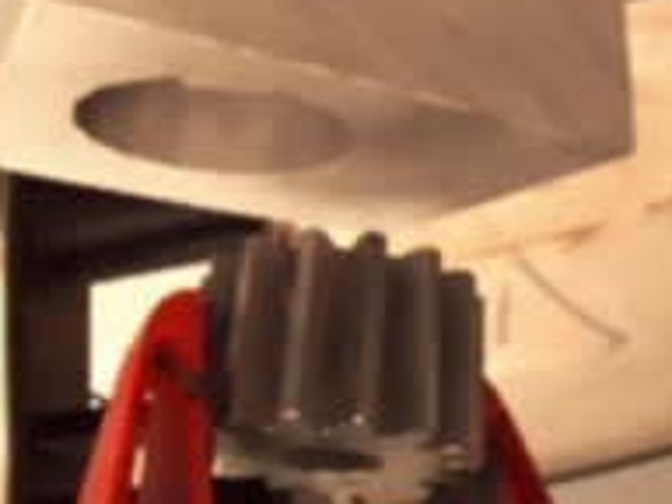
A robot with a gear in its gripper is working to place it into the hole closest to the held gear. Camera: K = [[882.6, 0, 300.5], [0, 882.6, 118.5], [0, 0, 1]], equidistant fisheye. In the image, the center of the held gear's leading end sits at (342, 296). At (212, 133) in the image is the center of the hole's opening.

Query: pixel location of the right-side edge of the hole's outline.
(356, 143)
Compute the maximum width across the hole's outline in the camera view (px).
284
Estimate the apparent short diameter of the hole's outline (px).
92
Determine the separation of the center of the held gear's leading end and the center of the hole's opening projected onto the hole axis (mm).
22
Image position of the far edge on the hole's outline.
(219, 173)
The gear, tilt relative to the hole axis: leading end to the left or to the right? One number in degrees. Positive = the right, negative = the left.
+3
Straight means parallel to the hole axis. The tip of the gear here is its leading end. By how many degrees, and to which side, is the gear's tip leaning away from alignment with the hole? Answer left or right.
3 degrees, right
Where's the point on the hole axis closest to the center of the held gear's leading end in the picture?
(198, 281)
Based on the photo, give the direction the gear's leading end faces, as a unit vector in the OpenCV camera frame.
[0.10, -0.80, 0.59]
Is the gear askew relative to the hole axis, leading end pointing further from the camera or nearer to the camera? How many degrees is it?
17° further
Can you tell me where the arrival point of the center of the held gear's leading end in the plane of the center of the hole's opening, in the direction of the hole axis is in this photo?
(349, 153)
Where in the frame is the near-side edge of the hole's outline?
(204, 78)
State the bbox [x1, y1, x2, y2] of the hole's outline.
[72, 78, 354, 174]
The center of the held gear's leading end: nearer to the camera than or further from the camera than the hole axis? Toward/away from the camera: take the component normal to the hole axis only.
further
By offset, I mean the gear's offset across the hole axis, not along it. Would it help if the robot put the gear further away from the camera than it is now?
No
